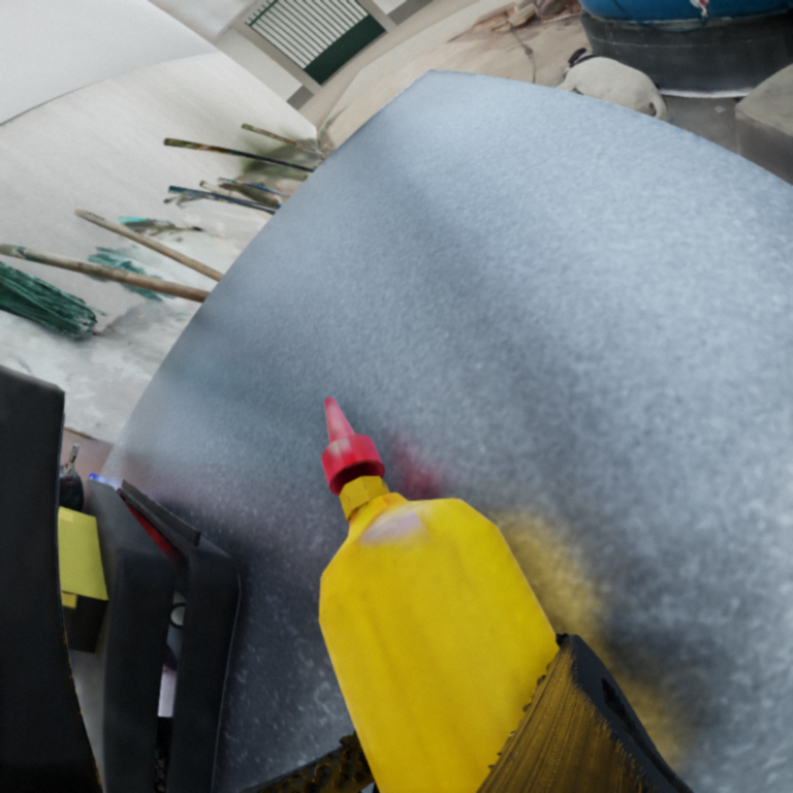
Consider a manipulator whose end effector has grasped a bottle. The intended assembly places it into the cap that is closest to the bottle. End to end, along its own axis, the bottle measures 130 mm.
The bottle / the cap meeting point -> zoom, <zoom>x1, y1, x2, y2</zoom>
<zoom>250, 420, 460, 630</zoom>
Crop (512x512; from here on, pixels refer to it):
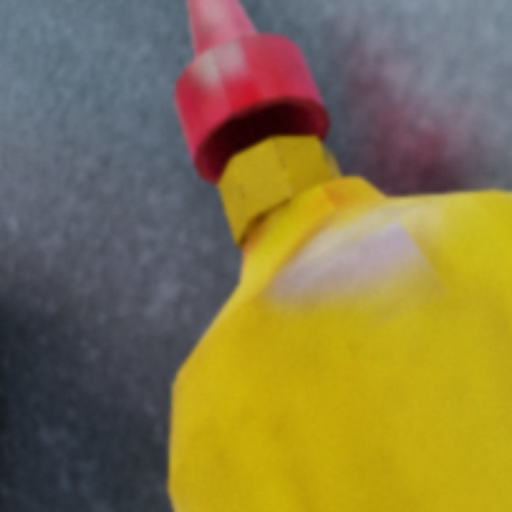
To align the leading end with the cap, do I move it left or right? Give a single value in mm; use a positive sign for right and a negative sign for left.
-0.4
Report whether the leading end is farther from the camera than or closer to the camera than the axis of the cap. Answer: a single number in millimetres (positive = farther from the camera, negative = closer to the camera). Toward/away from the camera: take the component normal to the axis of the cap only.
-2.0
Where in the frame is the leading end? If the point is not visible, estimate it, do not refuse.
x=275, y=170
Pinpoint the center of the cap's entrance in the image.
x=262, y=143
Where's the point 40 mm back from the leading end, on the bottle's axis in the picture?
x=382, y=457
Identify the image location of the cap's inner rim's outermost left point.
x=202, y=164
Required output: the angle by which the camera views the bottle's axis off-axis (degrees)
58 degrees
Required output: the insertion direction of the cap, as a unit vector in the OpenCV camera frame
[-0.34, -0.67, 0.66]
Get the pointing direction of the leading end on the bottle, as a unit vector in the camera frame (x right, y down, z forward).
[-0.33, -0.66, 0.68]
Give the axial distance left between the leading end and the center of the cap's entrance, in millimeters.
5.9 mm
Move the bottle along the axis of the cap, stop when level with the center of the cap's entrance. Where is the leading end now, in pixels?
x=262, y=134
